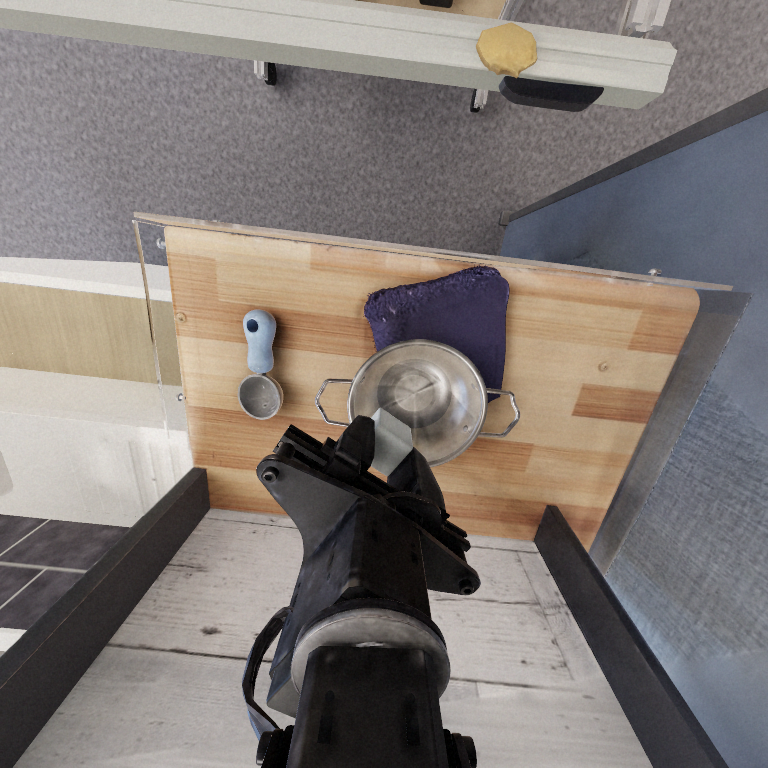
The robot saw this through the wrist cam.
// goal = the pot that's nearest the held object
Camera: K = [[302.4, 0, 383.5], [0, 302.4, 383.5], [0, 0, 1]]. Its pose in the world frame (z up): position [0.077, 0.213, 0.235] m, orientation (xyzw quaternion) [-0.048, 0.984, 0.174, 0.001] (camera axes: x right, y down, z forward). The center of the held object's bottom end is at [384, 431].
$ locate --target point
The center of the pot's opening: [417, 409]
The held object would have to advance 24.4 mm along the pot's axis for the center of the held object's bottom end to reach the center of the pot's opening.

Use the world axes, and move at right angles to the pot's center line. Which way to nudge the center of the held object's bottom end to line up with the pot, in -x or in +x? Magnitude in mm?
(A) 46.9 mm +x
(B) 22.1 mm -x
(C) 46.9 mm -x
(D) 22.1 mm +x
B

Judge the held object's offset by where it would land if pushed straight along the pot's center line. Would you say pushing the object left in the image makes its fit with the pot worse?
Yes

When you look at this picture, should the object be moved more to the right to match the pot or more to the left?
right

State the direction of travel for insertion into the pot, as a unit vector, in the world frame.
[0.00, 0.00, -1.00]

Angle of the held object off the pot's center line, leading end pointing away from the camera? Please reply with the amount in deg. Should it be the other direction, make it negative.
+1

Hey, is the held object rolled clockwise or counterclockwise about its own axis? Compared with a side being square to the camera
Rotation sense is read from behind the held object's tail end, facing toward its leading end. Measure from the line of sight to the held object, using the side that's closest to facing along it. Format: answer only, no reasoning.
clockwise

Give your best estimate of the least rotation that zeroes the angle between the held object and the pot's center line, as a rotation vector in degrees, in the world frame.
[-1, 0, 0]
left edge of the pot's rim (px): [352, 414]
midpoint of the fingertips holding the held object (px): [379, 446]
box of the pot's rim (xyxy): [353, 346, 482, 464]
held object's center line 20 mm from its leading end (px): [383, 448]
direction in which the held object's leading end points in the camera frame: [0.02, -0.33, 0.94]
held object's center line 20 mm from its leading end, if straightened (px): [383, 448]
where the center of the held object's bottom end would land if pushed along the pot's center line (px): [384, 414]
